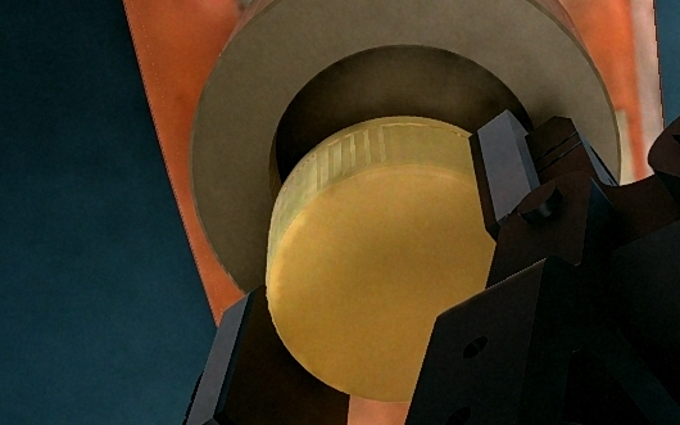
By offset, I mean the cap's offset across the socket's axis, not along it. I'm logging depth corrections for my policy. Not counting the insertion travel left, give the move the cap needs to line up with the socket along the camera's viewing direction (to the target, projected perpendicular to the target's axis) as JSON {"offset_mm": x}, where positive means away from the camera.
{"offset_mm": -8.5}

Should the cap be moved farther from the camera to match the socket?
No

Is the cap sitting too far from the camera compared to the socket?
Yes

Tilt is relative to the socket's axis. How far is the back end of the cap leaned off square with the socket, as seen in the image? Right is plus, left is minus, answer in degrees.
3.8°

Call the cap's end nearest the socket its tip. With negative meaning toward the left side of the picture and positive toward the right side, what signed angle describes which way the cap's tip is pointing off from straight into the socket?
-3.8°

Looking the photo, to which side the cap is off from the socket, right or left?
Left

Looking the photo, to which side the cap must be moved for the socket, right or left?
Right

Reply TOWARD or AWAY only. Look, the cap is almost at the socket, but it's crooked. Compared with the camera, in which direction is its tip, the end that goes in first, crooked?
TOWARD
